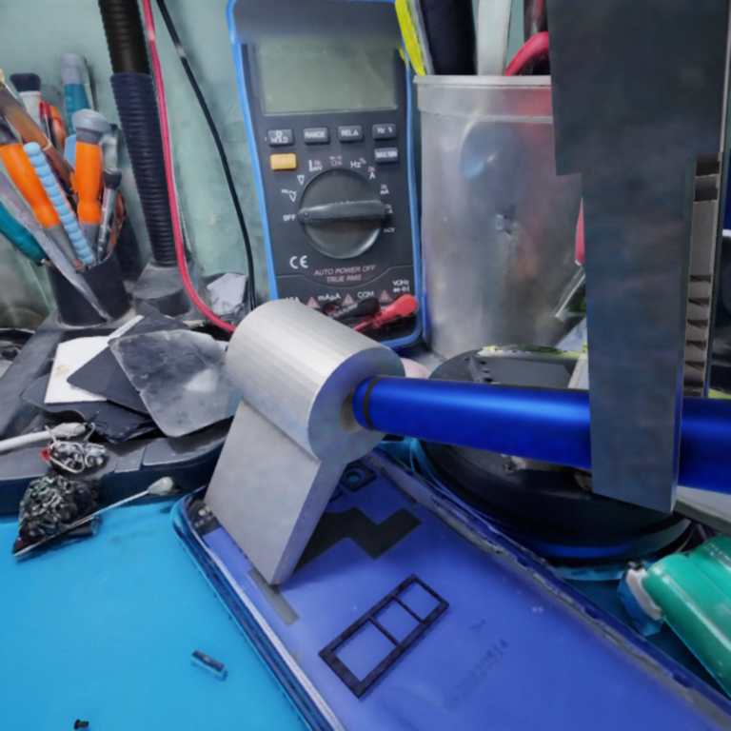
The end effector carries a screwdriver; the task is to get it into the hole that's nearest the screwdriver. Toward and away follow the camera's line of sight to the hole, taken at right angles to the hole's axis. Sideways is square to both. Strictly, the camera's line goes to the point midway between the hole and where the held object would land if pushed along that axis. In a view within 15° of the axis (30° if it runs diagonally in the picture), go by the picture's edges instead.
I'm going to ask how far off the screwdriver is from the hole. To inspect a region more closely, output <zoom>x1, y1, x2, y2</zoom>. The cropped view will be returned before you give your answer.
<zoom>280, 330, 570, 620</zoom>
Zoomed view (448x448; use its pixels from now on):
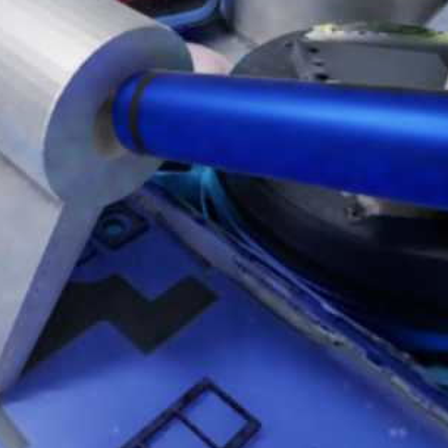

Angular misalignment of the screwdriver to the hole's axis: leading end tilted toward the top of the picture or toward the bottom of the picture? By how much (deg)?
18.1 degrees down

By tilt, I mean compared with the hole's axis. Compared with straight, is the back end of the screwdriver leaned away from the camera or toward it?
Toward the camera
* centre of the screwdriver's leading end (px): (136, 111)
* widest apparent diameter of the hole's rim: 88 px
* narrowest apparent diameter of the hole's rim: 54 px
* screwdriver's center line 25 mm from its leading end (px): (242, 124)
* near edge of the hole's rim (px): (101, 104)
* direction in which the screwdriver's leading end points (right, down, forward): [-0.71, -0.04, 0.70]
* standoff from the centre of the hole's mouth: 2.2 mm
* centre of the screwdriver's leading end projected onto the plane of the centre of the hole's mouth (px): (129, 106)
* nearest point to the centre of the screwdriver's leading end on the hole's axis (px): (132, 125)
